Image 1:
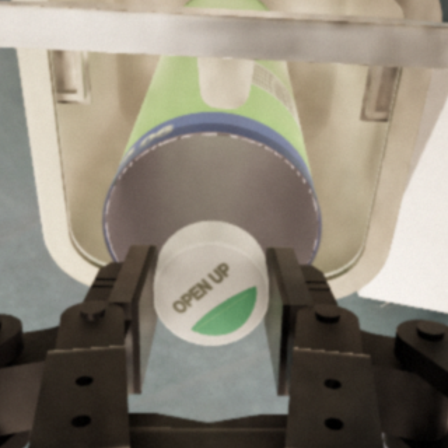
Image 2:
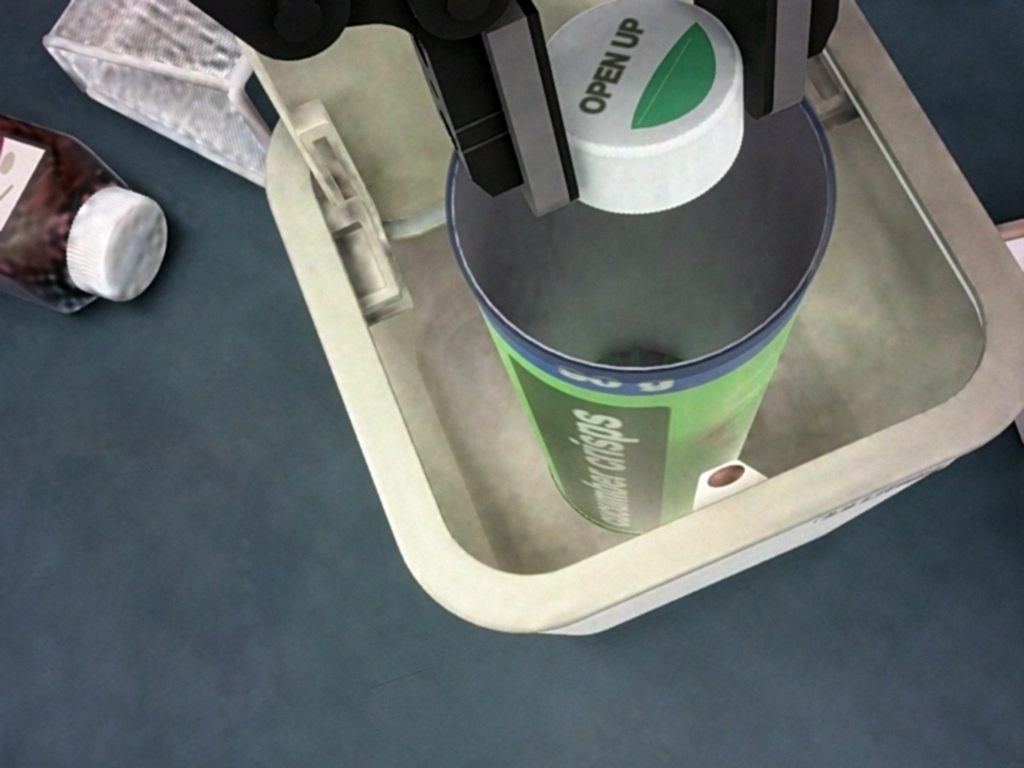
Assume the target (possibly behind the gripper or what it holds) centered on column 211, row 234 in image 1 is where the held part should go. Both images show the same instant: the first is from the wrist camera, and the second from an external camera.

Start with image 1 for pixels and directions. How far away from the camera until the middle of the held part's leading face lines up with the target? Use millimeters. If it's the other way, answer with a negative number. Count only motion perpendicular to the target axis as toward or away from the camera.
-0.4
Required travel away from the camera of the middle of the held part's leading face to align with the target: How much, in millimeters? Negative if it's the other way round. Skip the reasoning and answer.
-0.4
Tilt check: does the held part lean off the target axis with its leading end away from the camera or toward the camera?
away
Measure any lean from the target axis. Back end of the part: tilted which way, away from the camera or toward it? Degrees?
Toward the camera, 11.7°
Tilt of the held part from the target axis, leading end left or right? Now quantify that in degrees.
0.9° left
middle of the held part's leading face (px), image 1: [211, 272]
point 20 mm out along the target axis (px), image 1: [208, 274]
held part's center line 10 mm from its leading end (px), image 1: [211, 289]
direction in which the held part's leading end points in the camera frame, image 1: [-0.01, -0.34, 0.94]
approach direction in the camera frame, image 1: [0.02, -0.52, 0.85]
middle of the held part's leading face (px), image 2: [641, 133]
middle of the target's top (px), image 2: [636, 185]
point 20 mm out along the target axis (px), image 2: [635, 127]
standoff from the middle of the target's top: 18.3 mm
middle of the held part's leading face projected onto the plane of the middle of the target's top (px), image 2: [641, 186]
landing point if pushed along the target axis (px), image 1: [214, 235]
